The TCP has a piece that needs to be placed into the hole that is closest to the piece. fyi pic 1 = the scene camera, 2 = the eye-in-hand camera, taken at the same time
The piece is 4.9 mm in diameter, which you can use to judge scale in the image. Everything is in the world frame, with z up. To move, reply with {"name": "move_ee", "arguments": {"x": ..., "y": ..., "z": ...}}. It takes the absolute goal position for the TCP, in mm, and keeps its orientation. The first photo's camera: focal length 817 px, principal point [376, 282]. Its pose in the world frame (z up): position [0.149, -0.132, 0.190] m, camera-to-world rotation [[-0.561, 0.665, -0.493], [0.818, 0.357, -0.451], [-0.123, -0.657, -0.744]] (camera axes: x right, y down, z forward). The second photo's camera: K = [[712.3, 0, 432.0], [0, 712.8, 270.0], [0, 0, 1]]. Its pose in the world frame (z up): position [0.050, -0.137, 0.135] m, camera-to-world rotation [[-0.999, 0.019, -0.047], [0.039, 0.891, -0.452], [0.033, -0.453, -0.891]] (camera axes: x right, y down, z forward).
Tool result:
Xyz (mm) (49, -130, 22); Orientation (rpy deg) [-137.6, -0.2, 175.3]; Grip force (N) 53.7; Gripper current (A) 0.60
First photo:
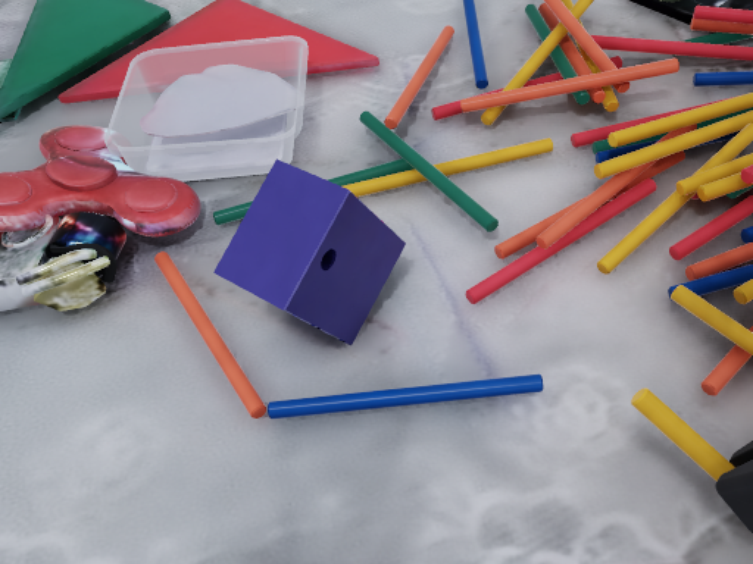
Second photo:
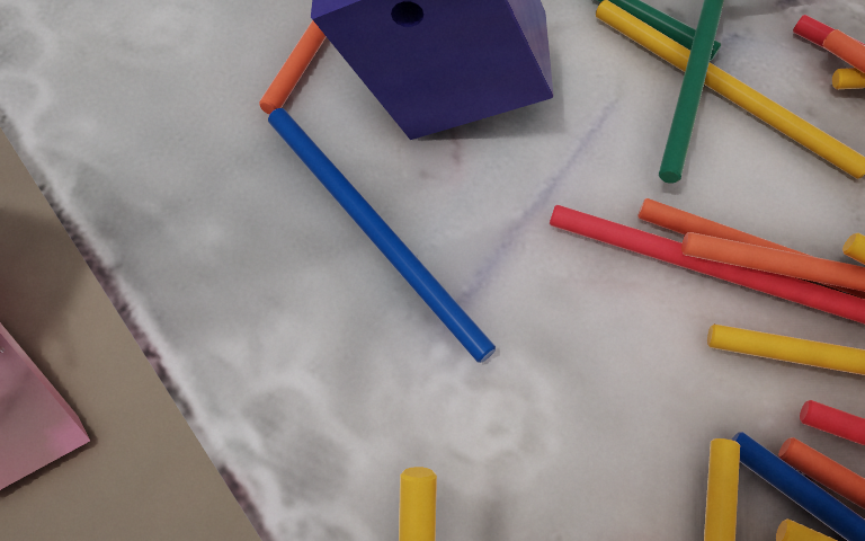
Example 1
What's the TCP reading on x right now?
49

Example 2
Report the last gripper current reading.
0.60 A

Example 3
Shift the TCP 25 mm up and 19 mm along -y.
{"name": "move_ee", "arguments": {"x": 49, "y": -149, "z": 47}}

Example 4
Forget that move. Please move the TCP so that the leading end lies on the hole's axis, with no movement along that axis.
{"name": "move_ee", "arguments": {"x": 52, "y": -130, "z": 22}}
